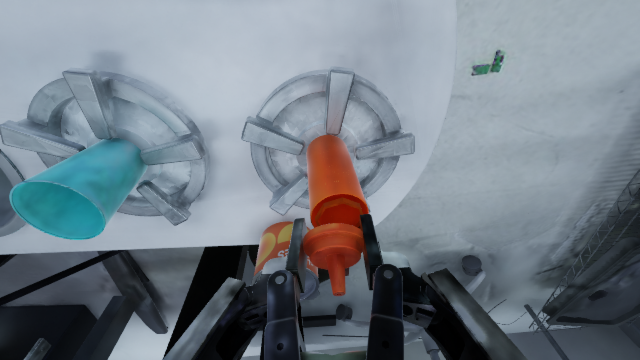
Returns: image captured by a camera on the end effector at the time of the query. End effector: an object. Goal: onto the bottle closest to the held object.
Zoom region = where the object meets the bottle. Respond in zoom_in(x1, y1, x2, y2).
zoom_in(250, 180, 410, 340)
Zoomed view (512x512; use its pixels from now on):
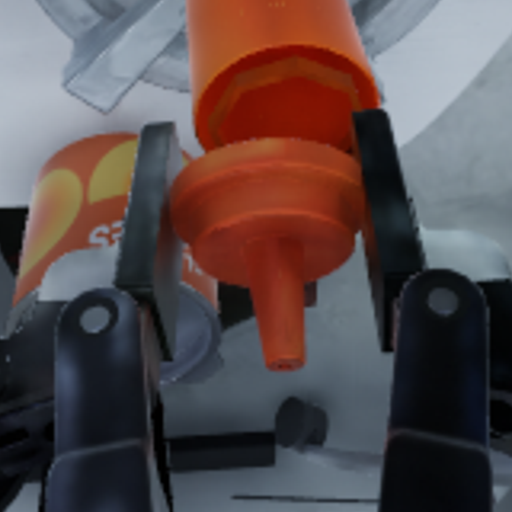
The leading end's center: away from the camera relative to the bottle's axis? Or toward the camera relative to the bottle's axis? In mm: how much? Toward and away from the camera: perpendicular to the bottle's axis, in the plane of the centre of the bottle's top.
Away, 5.1 mm
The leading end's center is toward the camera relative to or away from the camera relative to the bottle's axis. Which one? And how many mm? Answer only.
Away, 5.1 mm
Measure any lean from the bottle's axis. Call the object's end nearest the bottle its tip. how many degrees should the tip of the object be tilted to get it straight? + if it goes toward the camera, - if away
-13°
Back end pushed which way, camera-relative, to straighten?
Toward the camera.
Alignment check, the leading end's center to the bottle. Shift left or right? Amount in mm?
Right, 5.4 mm
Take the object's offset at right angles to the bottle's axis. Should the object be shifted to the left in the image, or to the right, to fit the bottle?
It should be shifted to the right.
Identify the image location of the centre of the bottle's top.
(289, 131)
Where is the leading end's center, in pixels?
(268, 190)
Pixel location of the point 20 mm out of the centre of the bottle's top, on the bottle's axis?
(304, 217)
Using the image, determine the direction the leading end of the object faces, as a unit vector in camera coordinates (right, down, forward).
[-0.02, -0.74, 0.67]
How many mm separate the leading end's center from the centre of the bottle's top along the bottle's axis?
8.7 mm
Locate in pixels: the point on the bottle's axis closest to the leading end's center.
(295, 166)
